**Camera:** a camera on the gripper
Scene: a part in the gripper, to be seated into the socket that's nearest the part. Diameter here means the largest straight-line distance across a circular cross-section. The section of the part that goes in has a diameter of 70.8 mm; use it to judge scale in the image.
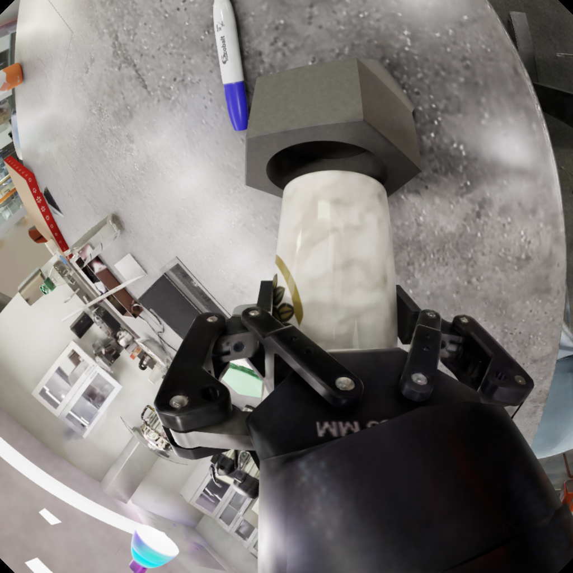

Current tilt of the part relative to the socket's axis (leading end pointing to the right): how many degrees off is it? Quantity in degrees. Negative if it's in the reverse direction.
-2

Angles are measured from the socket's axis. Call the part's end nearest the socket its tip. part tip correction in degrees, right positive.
2

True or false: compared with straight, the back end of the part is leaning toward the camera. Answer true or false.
false

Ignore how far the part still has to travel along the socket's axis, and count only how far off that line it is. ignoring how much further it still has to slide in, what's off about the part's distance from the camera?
it's too far

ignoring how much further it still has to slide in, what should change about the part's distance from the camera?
make it closer

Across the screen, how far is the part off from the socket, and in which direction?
5.0 mm to the right
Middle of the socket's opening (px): (327, 175)
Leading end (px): (334, 190)
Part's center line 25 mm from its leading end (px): (335, 227)
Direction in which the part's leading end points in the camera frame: [0.03, -1.00, 0.03]
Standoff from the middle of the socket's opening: 6.9 mm
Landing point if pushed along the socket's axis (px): (334, 181)
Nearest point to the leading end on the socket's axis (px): (326, 185)
